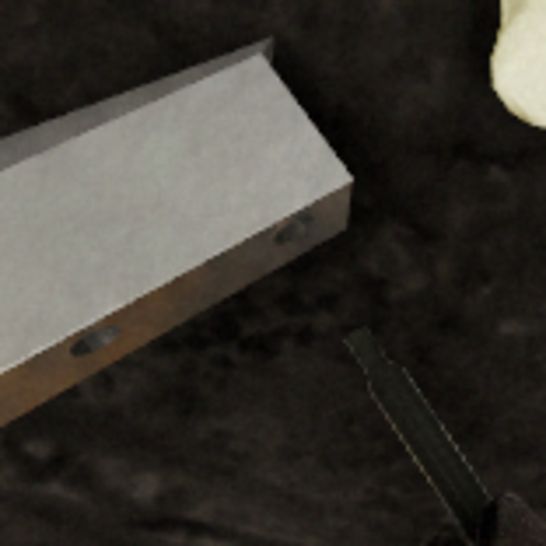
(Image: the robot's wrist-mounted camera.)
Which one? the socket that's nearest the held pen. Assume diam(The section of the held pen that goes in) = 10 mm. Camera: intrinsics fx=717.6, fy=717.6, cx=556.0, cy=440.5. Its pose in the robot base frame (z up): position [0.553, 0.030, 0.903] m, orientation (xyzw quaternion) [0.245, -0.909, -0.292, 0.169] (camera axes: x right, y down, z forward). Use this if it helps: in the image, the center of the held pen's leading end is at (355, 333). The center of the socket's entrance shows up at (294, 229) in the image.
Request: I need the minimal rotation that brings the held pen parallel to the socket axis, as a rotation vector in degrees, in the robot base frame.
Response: [0, -3, 2]
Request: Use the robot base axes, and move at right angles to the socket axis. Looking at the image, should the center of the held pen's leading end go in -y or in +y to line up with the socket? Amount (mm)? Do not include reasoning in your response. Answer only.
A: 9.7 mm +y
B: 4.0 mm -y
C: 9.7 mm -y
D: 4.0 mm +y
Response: B
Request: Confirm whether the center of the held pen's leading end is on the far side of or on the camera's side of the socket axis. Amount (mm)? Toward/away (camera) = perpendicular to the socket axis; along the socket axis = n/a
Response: Hard to tell from this view: somewhere between 3.0 mm to the camera's side and 8.0 mm to the far side. A closer look or another angle would help.
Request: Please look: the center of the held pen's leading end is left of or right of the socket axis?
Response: left
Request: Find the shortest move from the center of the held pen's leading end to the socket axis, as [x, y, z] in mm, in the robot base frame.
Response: [-0.7, -4.0, 1.1]
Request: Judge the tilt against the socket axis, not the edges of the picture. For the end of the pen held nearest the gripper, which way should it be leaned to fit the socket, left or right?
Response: right
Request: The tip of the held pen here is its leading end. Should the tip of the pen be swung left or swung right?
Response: It should be swung left.
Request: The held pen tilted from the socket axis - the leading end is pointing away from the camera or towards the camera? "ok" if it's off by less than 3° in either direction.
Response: ok
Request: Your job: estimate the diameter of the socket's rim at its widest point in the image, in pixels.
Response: 47 px
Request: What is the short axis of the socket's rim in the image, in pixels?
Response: 17 px
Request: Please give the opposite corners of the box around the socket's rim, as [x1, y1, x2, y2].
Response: [274, 214, 314, 244]
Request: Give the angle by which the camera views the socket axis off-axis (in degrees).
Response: 70.9°
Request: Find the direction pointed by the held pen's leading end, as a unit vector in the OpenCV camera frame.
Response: [-0.55, -0.83, -0.07]
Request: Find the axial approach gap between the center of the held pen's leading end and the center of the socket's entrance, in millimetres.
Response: 27.1 mm
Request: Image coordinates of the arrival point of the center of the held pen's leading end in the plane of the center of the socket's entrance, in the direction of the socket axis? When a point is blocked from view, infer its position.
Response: (285, 240)
